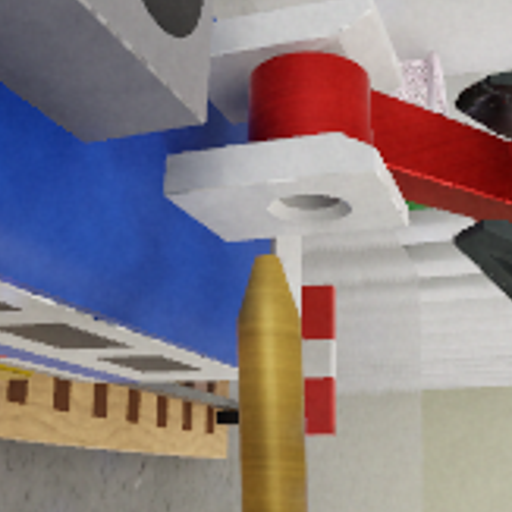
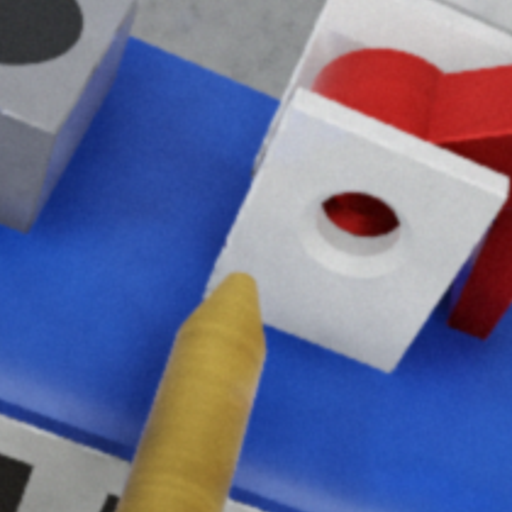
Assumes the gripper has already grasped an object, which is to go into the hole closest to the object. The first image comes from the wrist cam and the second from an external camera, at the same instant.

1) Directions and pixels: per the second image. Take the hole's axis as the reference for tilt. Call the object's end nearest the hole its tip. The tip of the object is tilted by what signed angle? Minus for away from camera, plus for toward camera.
-3°
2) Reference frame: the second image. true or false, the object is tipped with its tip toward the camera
false
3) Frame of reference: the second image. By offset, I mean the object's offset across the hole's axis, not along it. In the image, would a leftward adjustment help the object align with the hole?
No
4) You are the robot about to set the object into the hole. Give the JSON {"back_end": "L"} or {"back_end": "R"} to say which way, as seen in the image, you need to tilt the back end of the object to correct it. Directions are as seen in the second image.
{"back_end": "L"}
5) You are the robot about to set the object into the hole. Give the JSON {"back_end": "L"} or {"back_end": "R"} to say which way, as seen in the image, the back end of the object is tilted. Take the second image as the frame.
{"back_end": "R"}
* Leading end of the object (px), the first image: x=267, y=258
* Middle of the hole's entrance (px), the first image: x=310, y=208
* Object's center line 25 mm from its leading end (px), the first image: x=273, y=459
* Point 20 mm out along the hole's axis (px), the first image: x=306, y=351
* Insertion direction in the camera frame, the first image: [0.03, -0.97, 0.25]
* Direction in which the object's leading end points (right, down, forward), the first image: [-0.04, -0.97, 0.25]
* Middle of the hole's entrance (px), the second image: x=355, y=233
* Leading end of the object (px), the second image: x=240, y=284
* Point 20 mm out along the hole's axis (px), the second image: x=313, y=388
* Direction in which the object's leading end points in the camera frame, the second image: [0.10, -0.63, 0.77]
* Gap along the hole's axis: 9 mm
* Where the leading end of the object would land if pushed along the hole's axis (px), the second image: x=264, y=216
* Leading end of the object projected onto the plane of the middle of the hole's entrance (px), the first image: x=270, y=187
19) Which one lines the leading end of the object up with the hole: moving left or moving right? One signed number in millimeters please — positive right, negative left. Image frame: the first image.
5
